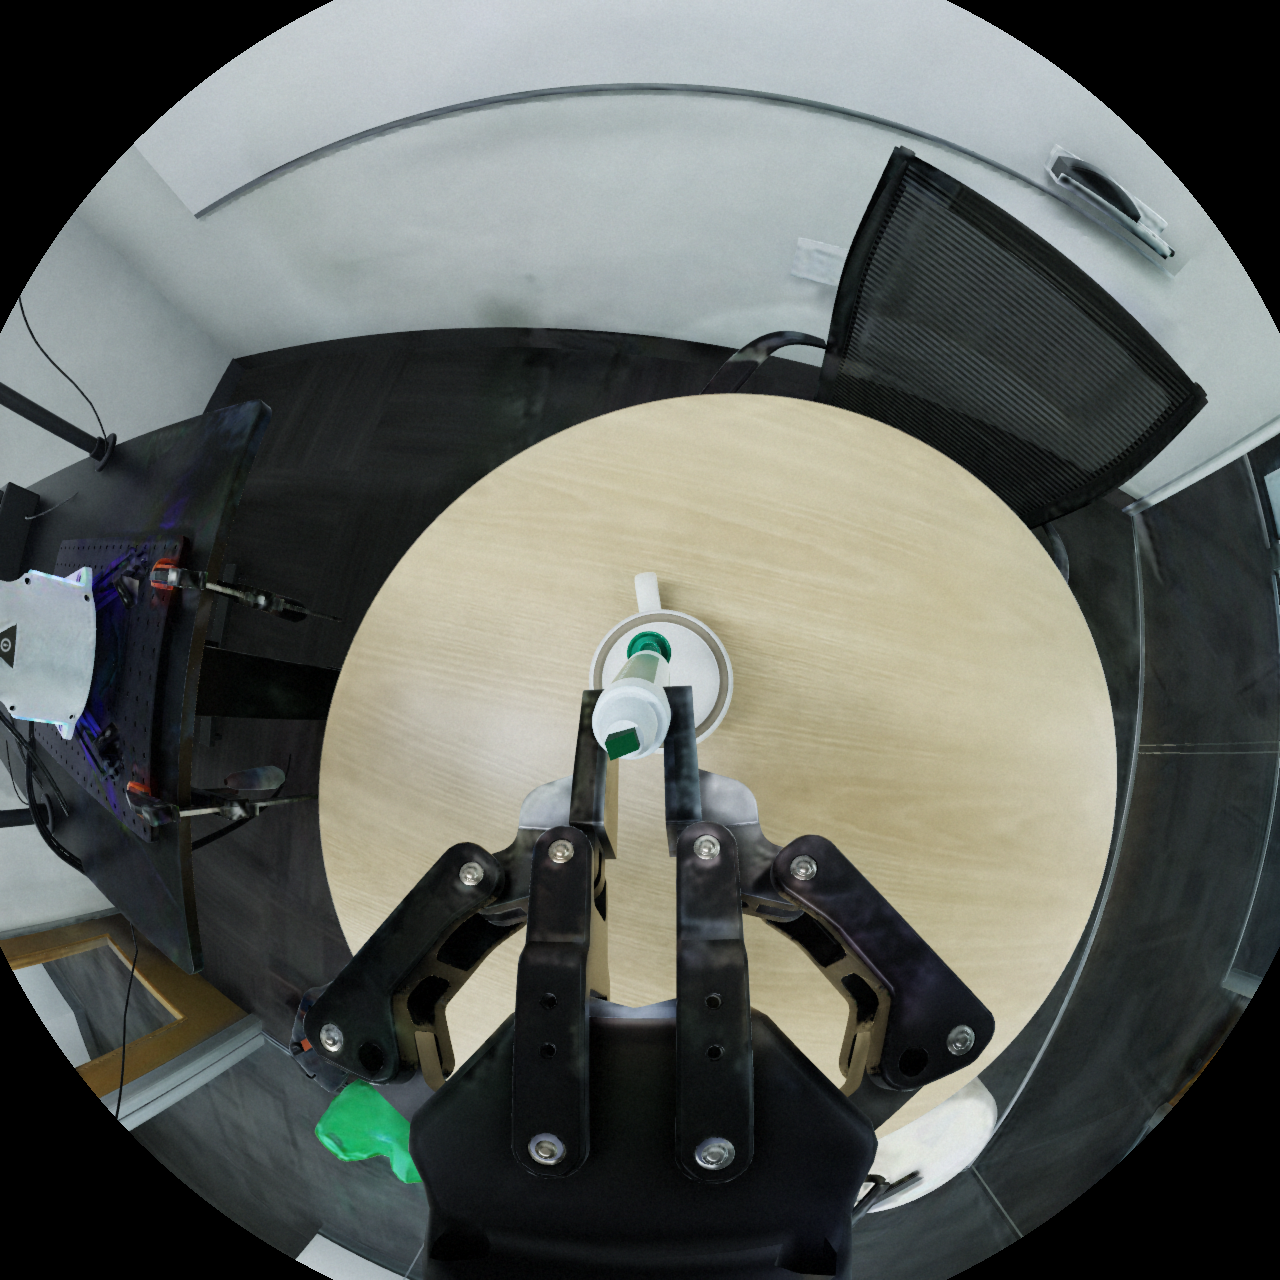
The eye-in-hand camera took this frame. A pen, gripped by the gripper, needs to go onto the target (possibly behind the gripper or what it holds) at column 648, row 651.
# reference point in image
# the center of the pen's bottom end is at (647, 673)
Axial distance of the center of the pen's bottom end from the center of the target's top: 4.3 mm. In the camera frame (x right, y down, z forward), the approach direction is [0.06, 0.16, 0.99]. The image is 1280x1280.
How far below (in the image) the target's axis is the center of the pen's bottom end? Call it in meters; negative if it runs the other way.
0.0093
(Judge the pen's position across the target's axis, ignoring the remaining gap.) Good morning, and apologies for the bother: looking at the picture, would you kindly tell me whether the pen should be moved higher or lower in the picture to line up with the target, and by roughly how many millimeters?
Higher, by 9.3 mm
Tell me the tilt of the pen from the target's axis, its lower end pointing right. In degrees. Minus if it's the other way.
-0.5
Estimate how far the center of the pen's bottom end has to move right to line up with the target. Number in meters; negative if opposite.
0.0004
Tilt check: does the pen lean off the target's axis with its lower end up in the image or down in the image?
up
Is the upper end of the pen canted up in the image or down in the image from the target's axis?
down
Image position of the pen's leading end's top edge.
(646, 650)
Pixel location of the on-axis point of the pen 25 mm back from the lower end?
(644, 681)
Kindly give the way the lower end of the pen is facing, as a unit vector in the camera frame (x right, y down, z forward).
[0.05, -0.05, 1.00]
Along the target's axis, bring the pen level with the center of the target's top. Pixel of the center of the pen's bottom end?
(647, 673)
